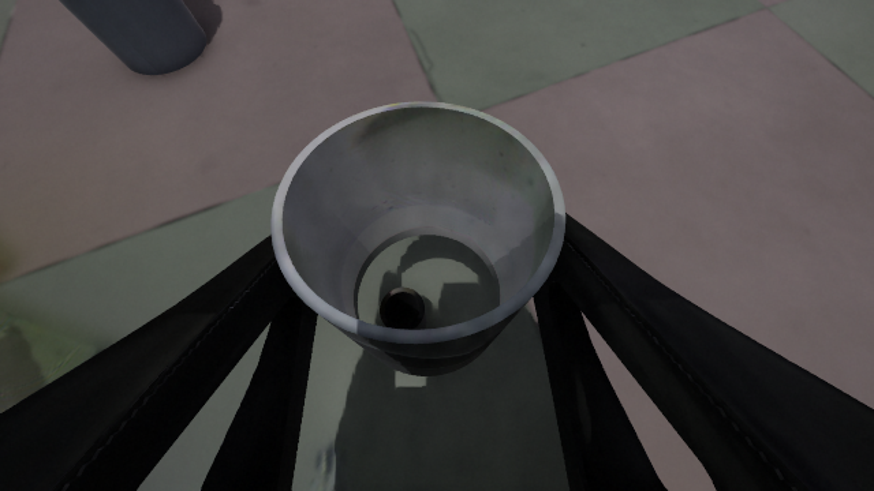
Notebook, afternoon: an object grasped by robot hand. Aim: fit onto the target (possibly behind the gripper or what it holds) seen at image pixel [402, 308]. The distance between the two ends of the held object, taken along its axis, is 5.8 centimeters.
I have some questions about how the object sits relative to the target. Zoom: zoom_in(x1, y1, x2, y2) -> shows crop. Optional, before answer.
zoom_in(320, 130, 560, 370)
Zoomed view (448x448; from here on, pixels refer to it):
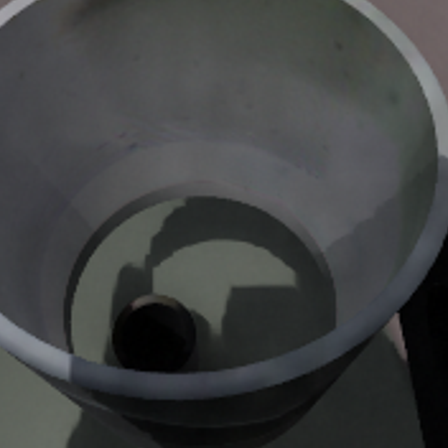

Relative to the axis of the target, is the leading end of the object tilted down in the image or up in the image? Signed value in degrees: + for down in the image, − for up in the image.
+6

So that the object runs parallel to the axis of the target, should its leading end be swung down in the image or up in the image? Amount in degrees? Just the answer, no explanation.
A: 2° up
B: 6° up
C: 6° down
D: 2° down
B

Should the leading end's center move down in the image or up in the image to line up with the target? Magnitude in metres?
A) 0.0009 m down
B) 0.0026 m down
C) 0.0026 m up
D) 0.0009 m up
B

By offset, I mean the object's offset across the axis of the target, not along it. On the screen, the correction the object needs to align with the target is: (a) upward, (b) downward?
(b) downward
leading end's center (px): (201, 308)
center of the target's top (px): (153, 334)
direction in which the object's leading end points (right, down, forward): [0.00, 0.47, 0.88]

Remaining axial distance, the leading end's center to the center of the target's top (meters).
Can't tell exactly from nearly end-on: roughly 0.0030 to 0.0160 m. A look from the side would settle it.
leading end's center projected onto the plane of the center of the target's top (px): (202, 322)
